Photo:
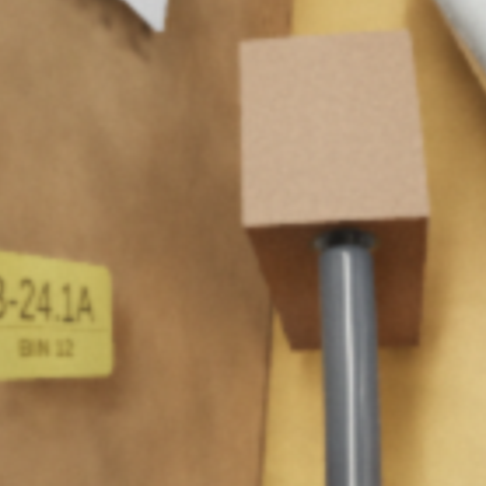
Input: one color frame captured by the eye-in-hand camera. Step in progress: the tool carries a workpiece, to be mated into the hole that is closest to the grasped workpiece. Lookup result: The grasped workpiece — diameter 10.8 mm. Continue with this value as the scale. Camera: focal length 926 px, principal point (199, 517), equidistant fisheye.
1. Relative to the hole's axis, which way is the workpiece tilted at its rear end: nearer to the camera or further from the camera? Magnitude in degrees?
1.9° further
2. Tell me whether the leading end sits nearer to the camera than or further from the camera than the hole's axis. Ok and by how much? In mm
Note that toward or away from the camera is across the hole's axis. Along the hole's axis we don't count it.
0 mm
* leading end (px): (345, 252)
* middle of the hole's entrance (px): (345, 243)
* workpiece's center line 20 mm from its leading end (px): (349, 348)
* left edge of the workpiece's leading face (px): (318, 253)
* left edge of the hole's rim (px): (314, 244)
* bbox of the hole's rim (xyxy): [315, 231, 375, 255]
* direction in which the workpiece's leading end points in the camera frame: [-0.01, -1.00, 0.09]
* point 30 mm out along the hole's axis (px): (351, 388)
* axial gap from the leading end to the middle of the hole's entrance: 2 mm
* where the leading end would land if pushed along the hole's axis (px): (344, 243)
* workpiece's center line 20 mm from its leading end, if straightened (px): (349, 347)
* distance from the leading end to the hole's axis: 0 mm
